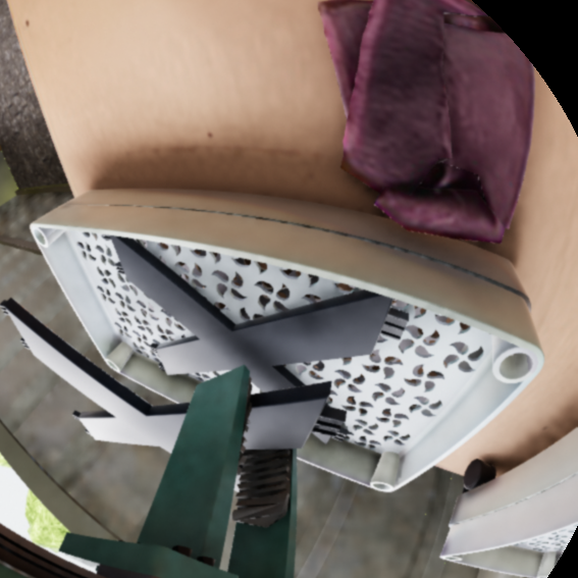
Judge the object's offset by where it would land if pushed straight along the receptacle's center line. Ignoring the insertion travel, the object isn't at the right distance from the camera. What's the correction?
Bring it closer to the camera.

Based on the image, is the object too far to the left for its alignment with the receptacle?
Yes

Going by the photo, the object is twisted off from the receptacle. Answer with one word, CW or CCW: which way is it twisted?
CW

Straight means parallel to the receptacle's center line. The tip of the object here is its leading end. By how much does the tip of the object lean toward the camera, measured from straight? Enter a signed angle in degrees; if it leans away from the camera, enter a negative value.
-9°

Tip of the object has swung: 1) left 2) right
1
